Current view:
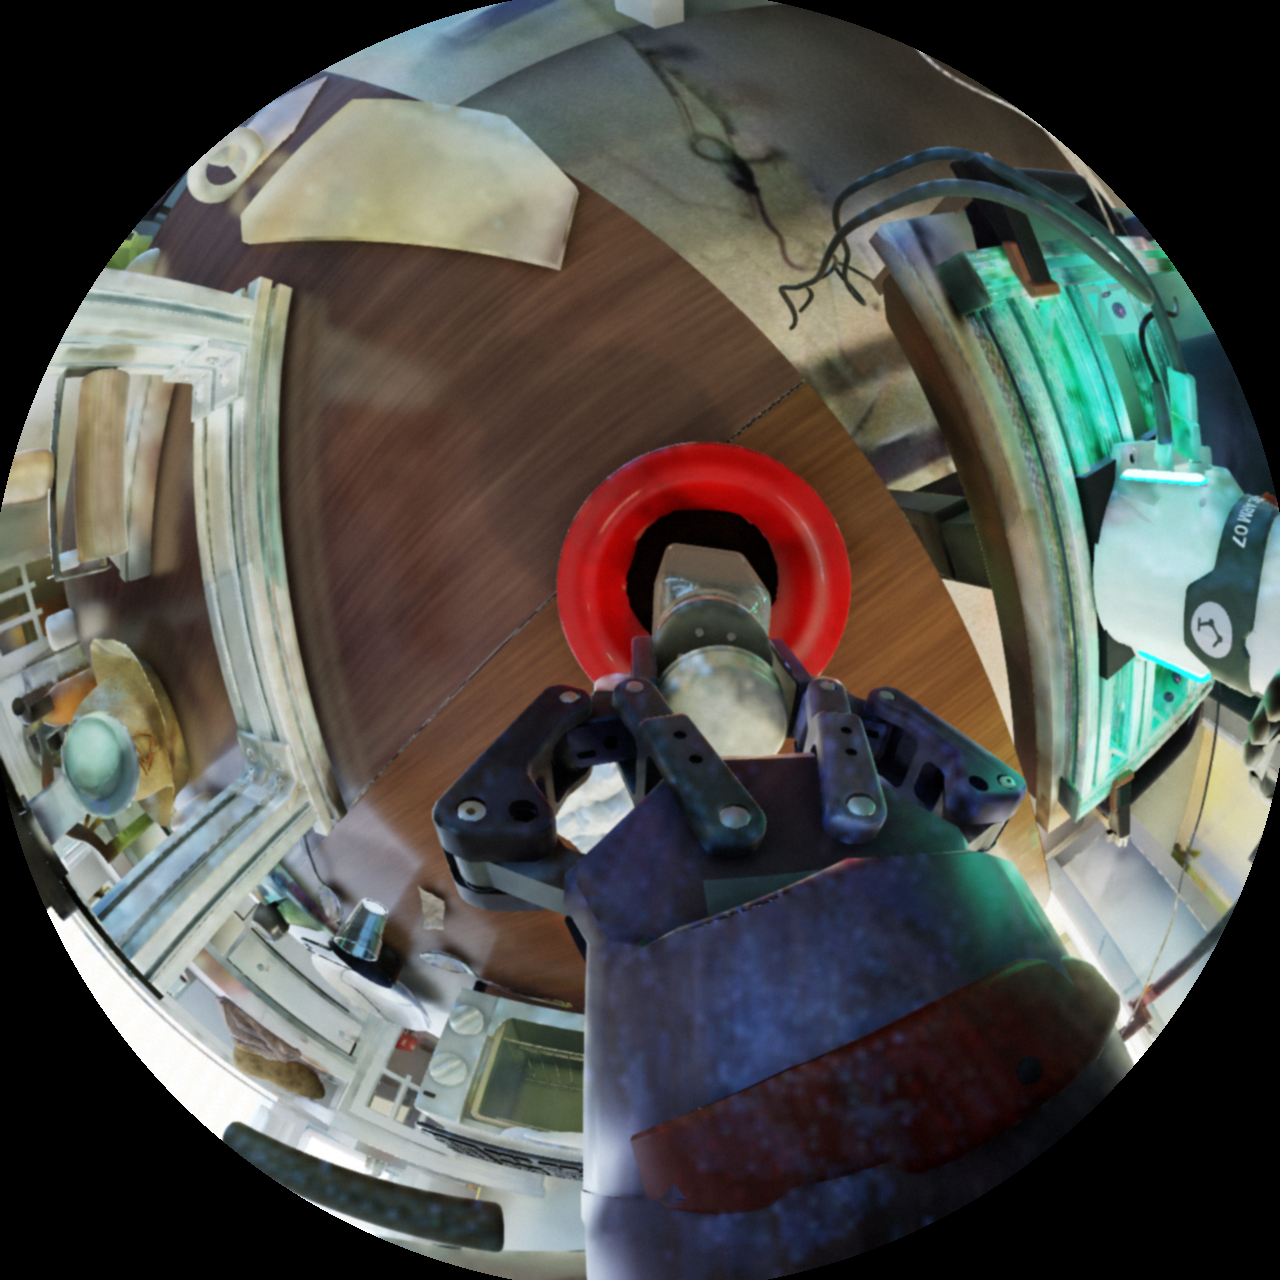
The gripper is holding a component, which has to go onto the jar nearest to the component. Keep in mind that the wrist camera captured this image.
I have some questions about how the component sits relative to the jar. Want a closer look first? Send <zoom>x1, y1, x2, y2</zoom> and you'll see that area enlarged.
<zoom>500, 540, 830, 870</zoom>
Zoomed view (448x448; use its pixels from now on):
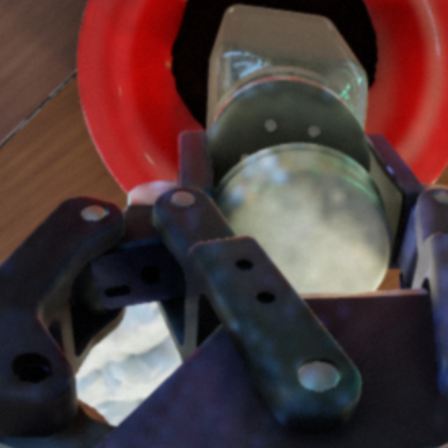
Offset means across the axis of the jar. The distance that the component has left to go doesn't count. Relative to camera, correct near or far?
Near
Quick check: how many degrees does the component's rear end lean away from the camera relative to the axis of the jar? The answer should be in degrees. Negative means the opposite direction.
+6.8
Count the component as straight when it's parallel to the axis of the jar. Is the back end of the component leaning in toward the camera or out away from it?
away
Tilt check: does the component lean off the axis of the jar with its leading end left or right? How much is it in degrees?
left, 3.8°
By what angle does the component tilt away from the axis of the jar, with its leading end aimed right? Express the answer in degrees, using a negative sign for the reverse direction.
-3.8
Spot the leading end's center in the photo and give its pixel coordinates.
(297, 228)
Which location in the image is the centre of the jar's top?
(289, 166)
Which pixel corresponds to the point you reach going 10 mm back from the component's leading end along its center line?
(304, 252)
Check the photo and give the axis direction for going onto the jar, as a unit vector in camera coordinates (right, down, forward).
[0.08, -0.31, 0.95]
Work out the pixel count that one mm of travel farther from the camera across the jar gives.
3.8
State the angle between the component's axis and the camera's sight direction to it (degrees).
34.5°
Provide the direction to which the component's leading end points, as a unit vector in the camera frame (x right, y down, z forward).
[-0.01, -0.41, 0.91]
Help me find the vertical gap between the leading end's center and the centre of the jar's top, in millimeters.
4.9 mm
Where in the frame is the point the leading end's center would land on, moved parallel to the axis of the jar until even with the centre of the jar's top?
(295, 220)
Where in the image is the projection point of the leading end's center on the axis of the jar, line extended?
(290, 173)
